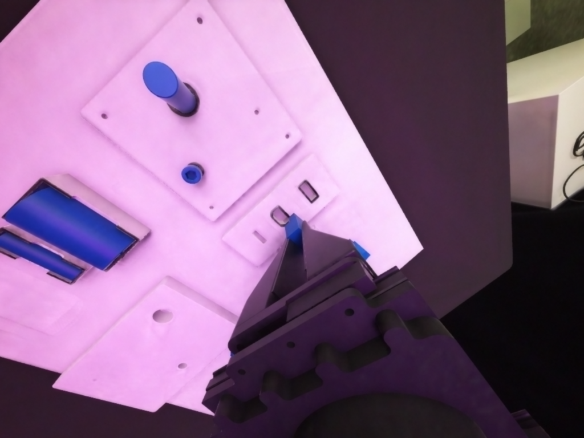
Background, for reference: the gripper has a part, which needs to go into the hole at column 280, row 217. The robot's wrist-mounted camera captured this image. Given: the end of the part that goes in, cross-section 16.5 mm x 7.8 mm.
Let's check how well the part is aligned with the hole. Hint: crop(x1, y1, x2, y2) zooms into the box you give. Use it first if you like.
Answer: crop(240, 170, 340, 270)
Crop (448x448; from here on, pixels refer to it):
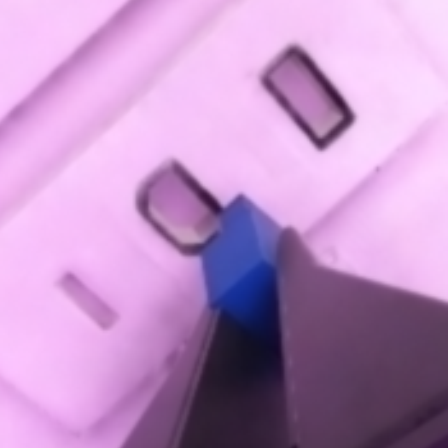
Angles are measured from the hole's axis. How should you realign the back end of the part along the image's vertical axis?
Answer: Tilt it up
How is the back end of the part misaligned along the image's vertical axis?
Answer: Tilted down
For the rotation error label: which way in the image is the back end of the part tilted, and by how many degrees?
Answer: Left, 7°
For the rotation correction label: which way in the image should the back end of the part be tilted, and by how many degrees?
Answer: Right, 7°
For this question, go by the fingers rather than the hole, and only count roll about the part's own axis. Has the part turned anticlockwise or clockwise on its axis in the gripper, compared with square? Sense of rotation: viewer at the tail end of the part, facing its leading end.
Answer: anticlockwise
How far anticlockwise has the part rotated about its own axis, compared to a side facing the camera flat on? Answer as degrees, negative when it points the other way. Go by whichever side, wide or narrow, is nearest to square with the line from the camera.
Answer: +30
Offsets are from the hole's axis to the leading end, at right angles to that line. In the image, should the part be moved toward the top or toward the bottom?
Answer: Bottom
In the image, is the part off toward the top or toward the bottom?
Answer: Top
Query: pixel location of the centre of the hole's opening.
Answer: (182, 213)
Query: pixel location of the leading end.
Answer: (256, 232)
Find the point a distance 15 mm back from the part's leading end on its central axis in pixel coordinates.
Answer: (269, 277)
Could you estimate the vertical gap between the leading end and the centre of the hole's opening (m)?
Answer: 0.0300
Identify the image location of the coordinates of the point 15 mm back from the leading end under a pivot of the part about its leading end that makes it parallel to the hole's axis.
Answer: (281, 262)
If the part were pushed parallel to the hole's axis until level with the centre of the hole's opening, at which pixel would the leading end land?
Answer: (218, 184)
